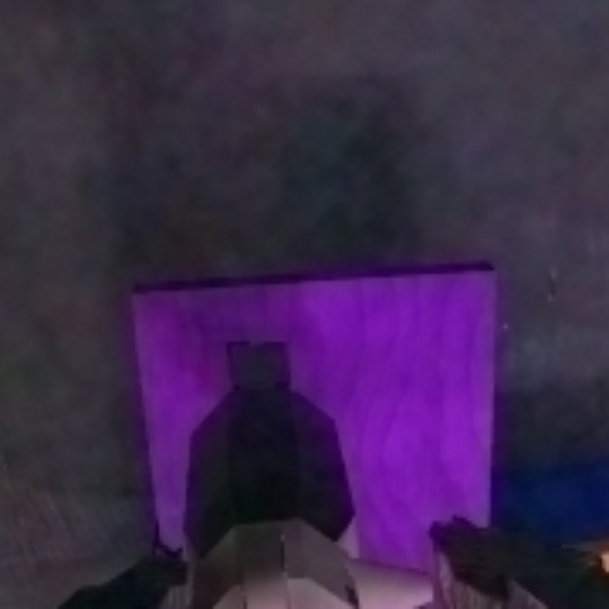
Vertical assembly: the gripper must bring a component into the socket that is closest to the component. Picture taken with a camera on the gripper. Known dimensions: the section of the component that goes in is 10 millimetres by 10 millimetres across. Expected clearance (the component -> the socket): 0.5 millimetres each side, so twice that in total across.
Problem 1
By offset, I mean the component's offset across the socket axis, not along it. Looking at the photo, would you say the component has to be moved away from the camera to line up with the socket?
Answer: No

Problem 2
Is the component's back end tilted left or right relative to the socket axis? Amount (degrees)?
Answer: Left, 0.1 degrees

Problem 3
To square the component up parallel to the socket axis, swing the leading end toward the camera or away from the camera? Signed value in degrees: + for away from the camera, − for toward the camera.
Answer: -0.9
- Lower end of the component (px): (262, 401)
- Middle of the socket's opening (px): (260, 369)
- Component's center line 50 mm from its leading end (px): (270, 525)
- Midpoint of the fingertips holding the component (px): (310, 550)
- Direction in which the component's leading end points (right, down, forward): [-0.05, -0.34, 0.94]
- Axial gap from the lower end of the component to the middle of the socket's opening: 1.7 mm
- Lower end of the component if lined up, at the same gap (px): (260, 373)
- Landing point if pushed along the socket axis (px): (261, 398)
